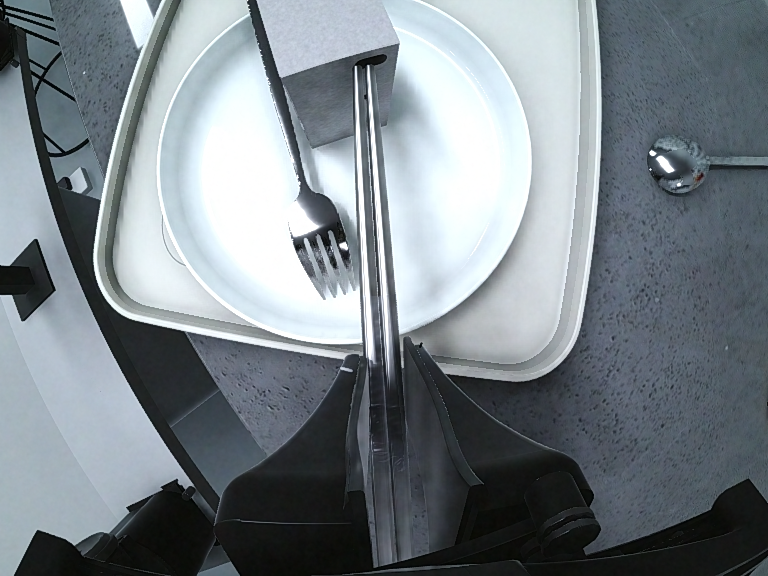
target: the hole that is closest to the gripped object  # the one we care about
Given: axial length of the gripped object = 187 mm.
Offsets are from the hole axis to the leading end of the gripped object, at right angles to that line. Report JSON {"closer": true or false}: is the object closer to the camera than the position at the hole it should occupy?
{"closer": true}
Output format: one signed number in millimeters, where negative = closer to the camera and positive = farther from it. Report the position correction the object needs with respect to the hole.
2
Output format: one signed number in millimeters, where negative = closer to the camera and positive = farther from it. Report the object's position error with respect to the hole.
-2
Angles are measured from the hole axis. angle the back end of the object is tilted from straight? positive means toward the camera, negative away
+2°
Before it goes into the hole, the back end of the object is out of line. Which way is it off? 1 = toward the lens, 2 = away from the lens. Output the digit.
1
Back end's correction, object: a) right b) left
a
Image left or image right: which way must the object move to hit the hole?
Image right
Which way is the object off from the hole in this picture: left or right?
left
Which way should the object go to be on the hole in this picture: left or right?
right
